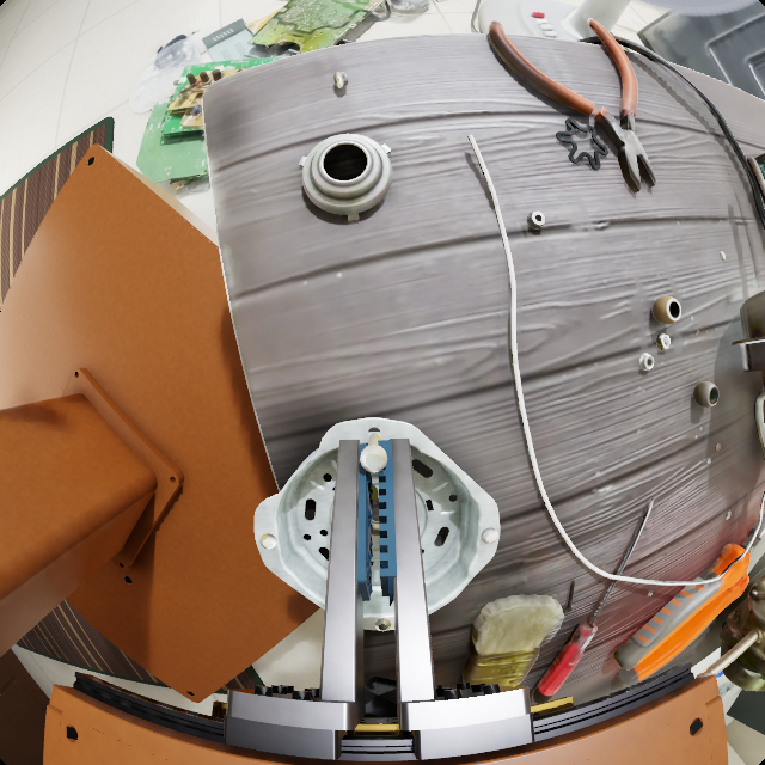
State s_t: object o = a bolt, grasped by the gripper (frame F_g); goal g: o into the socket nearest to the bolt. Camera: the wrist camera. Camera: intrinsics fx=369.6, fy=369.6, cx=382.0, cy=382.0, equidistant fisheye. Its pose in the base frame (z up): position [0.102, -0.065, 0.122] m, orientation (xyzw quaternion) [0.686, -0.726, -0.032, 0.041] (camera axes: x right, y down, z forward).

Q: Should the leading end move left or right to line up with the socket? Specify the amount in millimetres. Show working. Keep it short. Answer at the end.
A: Leading end at [375, 438], socket at [374, 433]
Gap along the axis ≈ 13.5 mm
Pushed straight in, it lands at [375, 429]
Its miss has a component of 1.3 px right
Scale that way ≈ 2.73 px/mm
Offset = 1.3 / 2.73 = 0.5 mm
Answer: 0.5 mm left

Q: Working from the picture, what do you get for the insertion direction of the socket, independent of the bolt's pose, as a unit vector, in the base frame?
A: [0.00, 0.00, -1.00]

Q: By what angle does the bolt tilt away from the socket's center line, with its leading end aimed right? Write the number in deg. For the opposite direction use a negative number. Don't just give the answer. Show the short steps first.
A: Leading end at [375, 438]
20 mm back along its center line: [374, 454]
If it were straight, that would be at [375, 456]
The difference has a component of 1.2 px left
At about 3.6 px/mm, that's 1.2 / 3.6 = 0.3 mm
Its back end leans asin(0.3 / 20) = 1° that way, so its leading end points right
Answer: 1

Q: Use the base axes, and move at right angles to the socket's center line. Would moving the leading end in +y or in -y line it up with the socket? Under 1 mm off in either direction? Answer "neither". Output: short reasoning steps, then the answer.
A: Move right ≈ -0.5 mm, along [-0.06, -1.00, 0.00]
Move down in the image ≈ 1.6 mm, along [-1.00, 0.06, 0.00]
y: -0.5 × -1.0 + 1.6 × 0.06 = 0.6 mm
Answer: neither

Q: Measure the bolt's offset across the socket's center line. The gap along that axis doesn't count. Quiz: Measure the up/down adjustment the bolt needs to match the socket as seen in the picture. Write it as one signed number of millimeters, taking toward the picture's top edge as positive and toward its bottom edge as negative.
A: -1.6 mm

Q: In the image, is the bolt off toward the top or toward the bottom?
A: Top

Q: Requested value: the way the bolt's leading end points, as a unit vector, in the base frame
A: [-0.03, -0.01, -1.00]

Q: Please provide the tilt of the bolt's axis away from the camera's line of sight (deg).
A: 13

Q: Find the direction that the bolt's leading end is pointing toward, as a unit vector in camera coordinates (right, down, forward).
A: [0.00, -0.08, 1.00]

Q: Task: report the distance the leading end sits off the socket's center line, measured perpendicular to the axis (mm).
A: 1.6
